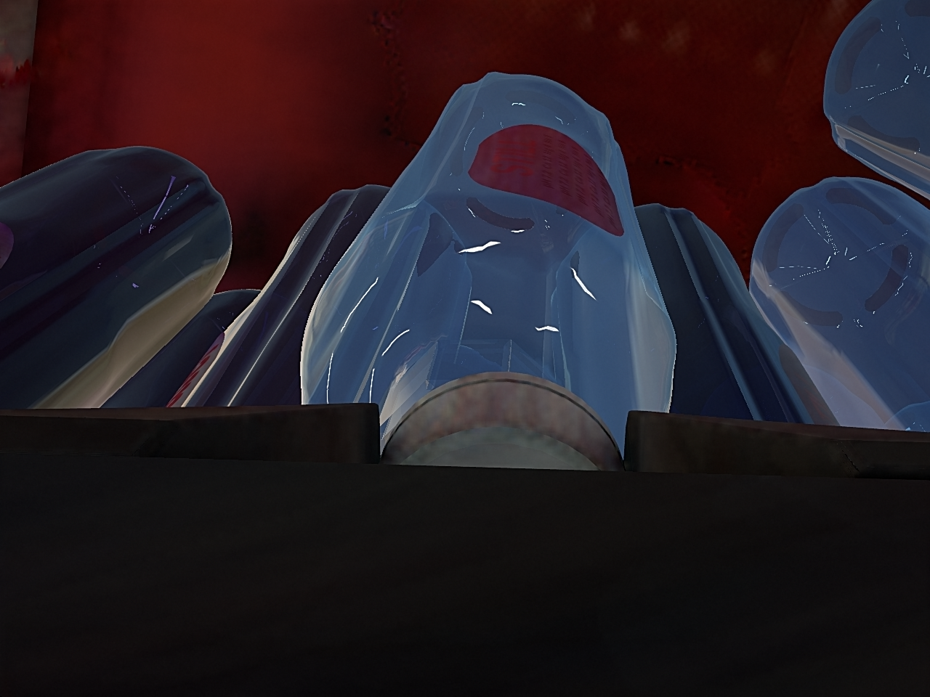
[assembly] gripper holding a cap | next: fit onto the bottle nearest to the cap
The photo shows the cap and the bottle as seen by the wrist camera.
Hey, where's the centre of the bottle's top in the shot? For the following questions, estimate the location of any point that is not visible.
(470, 468)
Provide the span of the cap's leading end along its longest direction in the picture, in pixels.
249
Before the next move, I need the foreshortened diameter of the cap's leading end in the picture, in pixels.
229
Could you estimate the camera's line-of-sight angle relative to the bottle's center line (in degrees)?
26
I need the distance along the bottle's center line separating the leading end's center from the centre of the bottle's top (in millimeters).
2.4
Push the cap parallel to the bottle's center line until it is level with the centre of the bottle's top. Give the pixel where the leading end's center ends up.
(502, 481)
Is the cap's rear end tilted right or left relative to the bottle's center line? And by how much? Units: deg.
1° right
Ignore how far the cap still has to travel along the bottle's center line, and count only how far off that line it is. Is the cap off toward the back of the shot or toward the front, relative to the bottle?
Toward the back
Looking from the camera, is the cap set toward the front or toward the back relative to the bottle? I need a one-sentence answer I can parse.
It is set toward the back.
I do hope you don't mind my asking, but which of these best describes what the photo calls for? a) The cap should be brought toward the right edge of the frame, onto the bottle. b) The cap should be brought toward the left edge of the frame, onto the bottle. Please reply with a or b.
b
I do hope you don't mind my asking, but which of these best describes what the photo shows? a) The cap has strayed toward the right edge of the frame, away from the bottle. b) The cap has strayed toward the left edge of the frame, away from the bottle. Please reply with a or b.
a
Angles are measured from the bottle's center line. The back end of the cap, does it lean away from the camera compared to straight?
No
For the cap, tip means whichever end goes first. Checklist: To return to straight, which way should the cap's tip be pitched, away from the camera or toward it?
The tip should be pitched 4° toward the camera.
